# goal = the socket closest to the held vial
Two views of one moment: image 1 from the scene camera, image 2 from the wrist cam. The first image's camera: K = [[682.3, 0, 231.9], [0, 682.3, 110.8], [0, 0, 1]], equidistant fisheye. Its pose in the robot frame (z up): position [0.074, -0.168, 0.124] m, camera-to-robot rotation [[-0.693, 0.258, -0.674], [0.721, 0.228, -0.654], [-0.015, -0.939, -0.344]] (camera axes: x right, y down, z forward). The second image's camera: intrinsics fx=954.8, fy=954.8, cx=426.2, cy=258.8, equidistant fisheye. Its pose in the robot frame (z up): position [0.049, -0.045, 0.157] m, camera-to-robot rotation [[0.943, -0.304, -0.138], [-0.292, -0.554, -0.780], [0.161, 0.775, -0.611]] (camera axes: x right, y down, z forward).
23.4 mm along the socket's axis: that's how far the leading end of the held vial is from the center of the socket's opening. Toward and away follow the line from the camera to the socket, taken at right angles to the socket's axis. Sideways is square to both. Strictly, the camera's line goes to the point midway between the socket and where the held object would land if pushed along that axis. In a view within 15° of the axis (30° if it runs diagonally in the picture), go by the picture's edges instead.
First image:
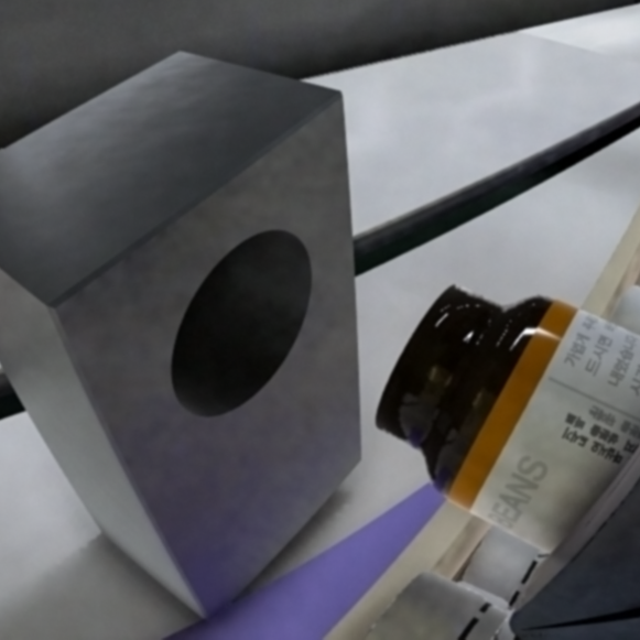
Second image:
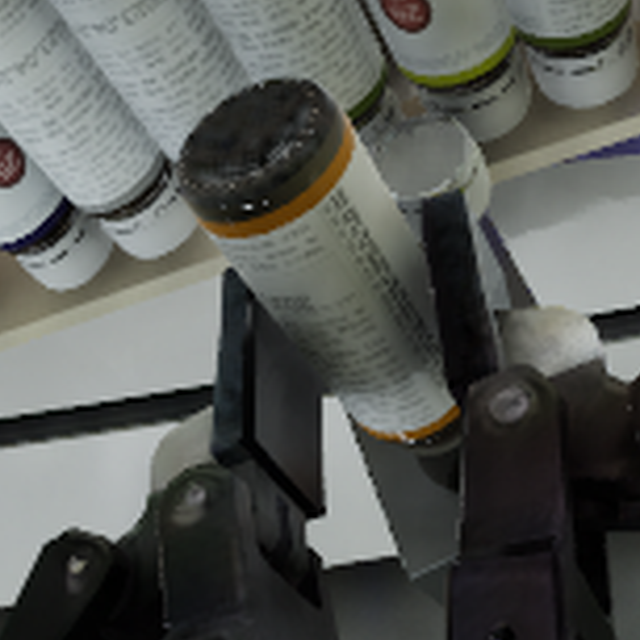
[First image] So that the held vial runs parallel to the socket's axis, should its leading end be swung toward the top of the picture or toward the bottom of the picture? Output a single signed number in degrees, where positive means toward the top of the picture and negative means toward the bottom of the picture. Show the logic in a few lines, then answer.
Leading end at (420, 357)
20 mm back along its center line: (580, 437)
If it were straight, that would be at (585, 427)
The difference has a component of 10.6 px toward the bottom of the picture
At about 9.78 px/mm, that's 10.6 / 9.78 = 1.1 mm
Its tail end leans asin(1.1 / 20) = 3° that way, so its leading end points toward the top of the picture
=> -3
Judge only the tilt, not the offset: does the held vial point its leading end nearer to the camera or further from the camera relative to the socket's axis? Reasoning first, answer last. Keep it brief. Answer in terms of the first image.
Leading end at (420, 357)
20 mm back along its center line: (580, 437)
If it were straight, that would be at (585, 427)
The difference has a component of 1.1 px further from the camera
At about 0.55 px/mm, that's 1.1 / 0.55 = 2.0 mm
Its tail end leans asin(2.0 / 20) = 6° that way, so its leading end points nearer to the camera
=> Nearer
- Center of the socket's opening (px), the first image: (248, 326)
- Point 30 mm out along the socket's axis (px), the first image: (453, 430)
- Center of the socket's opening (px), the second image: (476, 431)
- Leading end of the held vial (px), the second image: (435, 410)
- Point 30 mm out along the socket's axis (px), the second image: (432, 363)
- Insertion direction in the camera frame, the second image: [0.30, 0.55, 0.78]
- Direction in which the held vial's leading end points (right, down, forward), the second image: [0.35, 0.62, 0.70]
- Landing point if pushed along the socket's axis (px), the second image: (469, 459)
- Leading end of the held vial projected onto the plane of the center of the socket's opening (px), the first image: (261, 283)
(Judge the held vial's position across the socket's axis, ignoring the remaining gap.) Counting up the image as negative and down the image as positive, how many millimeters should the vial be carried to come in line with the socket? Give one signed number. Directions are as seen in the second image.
-6.0 mm
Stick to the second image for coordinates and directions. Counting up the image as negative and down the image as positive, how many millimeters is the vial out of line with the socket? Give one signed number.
+6.0 mm
